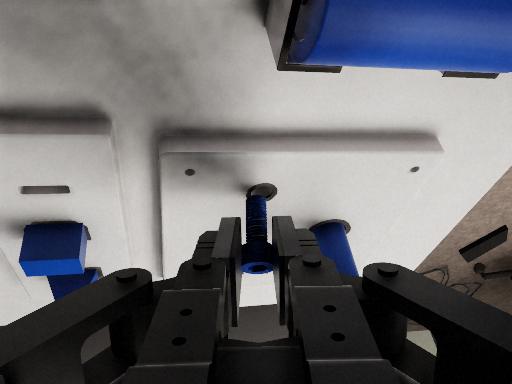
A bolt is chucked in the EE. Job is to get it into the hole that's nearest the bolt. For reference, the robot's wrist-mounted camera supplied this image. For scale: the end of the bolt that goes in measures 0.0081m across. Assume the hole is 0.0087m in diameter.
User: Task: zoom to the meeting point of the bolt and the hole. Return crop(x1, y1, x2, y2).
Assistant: crop(200, 160, 320, 280)
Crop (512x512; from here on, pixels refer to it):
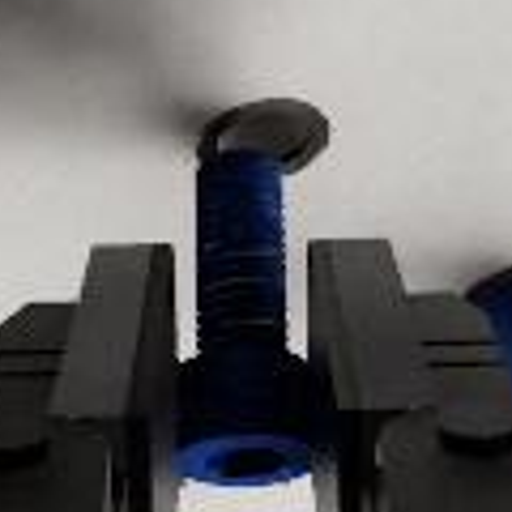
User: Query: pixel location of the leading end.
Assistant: x=238, y=168
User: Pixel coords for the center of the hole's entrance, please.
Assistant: x=264, y=141
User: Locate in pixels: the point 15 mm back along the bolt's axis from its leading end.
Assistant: x=242, y=317
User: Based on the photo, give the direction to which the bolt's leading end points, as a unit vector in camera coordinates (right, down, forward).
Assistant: [-0.02, -0.86, 0.51]
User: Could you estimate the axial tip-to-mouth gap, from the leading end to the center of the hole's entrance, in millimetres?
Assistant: 3.8
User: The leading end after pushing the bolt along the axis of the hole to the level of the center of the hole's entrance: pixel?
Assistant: x=232, y=135
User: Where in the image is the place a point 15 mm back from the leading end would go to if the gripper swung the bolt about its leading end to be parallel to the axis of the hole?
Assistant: x=263, y=307
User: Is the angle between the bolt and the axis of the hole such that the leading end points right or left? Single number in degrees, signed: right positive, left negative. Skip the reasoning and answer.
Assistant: 8
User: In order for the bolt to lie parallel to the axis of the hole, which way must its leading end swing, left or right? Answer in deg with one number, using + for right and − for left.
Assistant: -8
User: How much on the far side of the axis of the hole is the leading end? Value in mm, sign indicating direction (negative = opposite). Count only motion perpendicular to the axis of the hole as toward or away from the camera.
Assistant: -1.9
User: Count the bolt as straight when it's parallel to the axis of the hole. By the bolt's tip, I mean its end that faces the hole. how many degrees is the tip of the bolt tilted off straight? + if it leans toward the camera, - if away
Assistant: +5°
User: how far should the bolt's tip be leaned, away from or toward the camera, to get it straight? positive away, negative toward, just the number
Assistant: +5°
